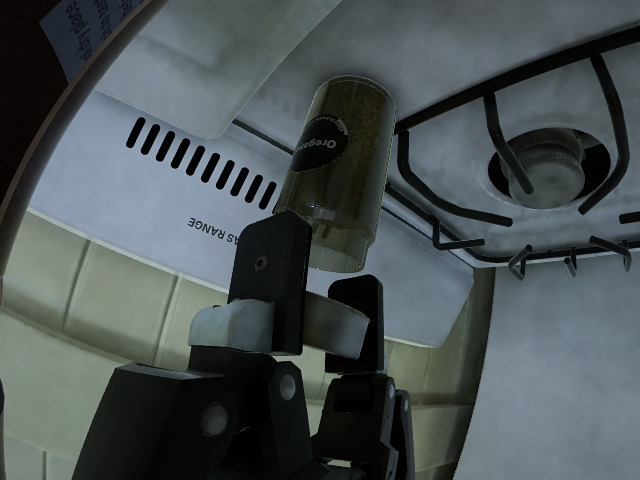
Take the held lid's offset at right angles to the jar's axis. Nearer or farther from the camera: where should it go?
farther
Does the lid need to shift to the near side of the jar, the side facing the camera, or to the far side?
far
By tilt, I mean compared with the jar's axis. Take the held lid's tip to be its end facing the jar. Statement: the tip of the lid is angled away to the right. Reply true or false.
true
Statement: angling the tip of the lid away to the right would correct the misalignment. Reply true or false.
false
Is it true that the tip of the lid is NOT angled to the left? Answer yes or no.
yes
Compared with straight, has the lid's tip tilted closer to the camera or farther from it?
Farther from the camera.
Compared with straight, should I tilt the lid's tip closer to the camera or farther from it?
Closer to the camera.
